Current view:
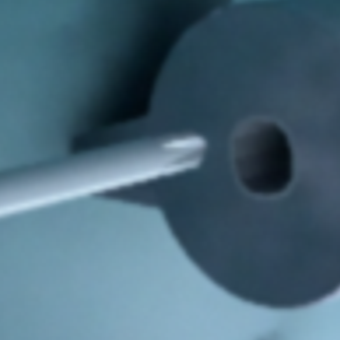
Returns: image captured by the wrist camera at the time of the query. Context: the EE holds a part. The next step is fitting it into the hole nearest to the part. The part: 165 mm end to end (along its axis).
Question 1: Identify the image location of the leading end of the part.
[201, 145]
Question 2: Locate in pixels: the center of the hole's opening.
[262, 157]
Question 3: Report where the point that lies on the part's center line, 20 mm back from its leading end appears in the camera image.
[104, 168]
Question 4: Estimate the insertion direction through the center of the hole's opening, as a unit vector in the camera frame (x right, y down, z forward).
[0.62, -0.15, 0.77]
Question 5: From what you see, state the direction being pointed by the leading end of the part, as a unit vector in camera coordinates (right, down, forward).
[0.47, -0.10, 0.88]
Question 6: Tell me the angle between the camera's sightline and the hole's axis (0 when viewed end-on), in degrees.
40
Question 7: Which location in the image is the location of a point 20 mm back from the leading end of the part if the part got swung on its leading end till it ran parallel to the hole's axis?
[74, 176]
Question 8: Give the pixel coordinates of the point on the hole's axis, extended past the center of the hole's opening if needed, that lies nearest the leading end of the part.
[251, 160]
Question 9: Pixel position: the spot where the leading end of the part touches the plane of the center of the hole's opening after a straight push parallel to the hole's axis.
[212, 142]
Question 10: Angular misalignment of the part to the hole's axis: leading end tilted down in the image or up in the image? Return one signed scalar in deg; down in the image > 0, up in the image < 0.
0
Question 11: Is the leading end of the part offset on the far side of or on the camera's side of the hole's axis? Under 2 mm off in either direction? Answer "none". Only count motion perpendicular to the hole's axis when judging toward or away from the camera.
Far side
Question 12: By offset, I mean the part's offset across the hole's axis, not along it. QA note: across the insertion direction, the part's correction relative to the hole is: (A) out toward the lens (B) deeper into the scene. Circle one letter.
A
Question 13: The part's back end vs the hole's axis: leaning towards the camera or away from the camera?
Towards
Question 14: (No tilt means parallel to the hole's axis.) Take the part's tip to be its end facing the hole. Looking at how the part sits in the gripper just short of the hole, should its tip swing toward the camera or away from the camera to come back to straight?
Its tip should swing 11° toward the camera.
